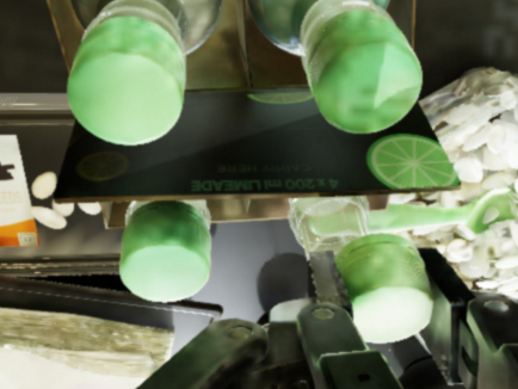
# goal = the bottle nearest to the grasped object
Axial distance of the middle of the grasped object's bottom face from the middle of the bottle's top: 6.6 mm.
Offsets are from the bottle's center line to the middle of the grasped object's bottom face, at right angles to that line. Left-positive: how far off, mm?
-9 mm

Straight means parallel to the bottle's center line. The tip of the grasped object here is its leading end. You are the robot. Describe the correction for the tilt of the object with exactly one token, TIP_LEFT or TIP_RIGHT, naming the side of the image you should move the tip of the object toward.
TIP_LEFT

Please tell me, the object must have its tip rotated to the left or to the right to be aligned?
To the left.
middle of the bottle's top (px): (340, 255)
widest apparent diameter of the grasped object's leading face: 89 px
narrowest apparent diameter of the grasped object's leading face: 59 px
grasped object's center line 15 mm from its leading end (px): (386, 307)
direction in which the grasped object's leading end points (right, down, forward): [-0.05, -0.62, 0.79]
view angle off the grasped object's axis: 49 deg
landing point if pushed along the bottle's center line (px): (370, 248)
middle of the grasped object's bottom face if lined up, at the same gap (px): (345, 272)
